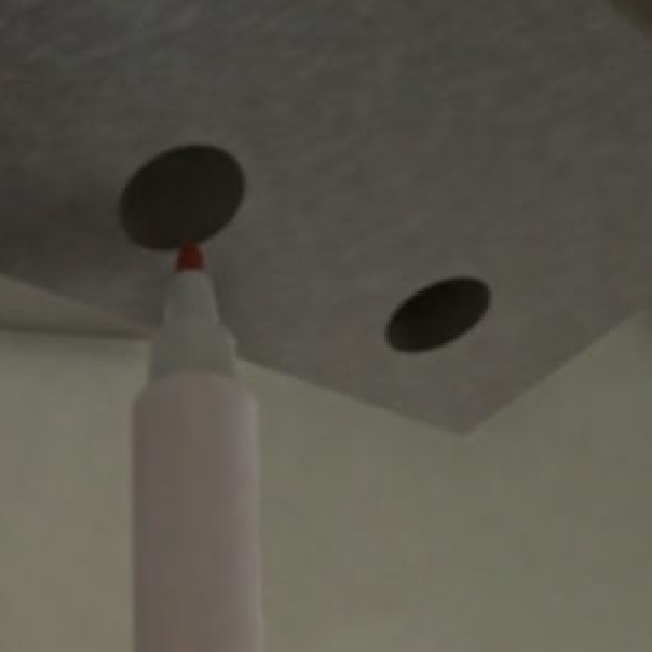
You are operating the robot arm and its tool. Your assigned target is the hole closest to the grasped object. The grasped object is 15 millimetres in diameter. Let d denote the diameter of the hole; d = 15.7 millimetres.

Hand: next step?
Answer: Swing the grasped object's back end 11° right and 3° to the far side, pivoting on its leading end. Shift the grasped object 3 mm to the near side. Then guide it straight in.
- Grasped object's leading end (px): (189, 243)
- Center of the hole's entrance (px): (181, 201)
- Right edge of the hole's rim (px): (245, 177)
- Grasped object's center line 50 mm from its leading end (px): (196, 618)
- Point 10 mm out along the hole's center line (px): (199, 270)
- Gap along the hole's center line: 3 mm
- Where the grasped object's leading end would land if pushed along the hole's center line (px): (184, 222)
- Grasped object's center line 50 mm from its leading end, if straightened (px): (282, 610)
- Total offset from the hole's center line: 3 mm
